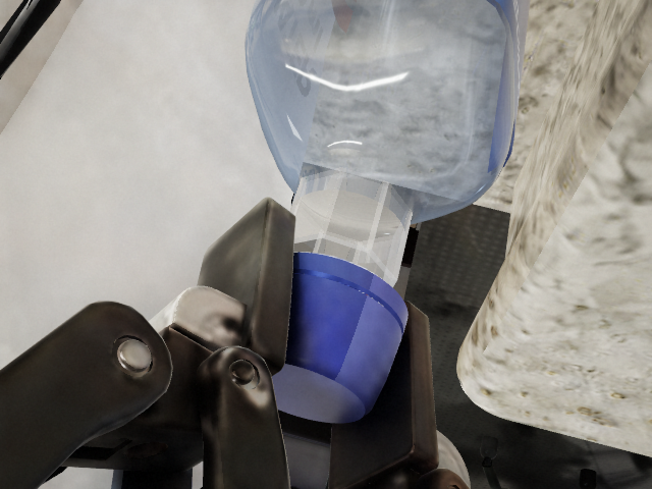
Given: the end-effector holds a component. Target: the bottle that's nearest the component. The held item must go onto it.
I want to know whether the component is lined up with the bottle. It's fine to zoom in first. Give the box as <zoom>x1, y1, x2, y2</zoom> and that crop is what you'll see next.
<zoom>210, 190, 430, 410</zoom>
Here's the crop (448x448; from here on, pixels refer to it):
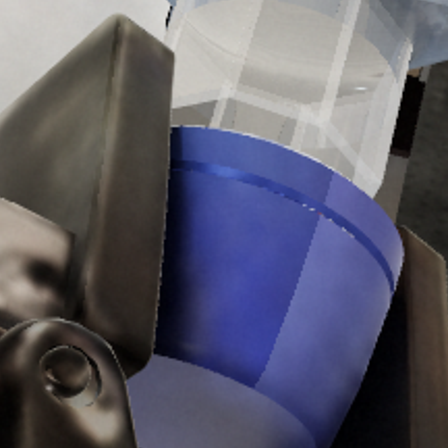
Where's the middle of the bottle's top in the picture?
(251,170)
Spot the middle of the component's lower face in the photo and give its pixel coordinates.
(246,212)
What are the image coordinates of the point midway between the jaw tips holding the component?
(220,190)
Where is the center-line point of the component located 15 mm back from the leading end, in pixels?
(201,350)
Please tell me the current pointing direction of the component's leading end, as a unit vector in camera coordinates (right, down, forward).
[0.28, -0.81, 0.52]
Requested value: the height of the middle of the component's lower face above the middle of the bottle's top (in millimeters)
4.8 mm
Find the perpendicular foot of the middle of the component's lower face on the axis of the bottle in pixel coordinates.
(240,210)
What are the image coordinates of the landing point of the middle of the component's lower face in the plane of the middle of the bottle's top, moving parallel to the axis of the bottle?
(257,172)
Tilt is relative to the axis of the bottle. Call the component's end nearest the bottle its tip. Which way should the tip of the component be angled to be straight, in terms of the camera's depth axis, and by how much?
Away from the camera, 3°
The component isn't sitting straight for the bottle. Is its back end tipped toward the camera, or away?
Away
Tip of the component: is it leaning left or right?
Right.
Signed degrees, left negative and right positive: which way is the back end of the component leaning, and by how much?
-2°
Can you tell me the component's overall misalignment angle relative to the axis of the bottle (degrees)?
3°
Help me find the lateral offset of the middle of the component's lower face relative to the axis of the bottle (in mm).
0.6 mm
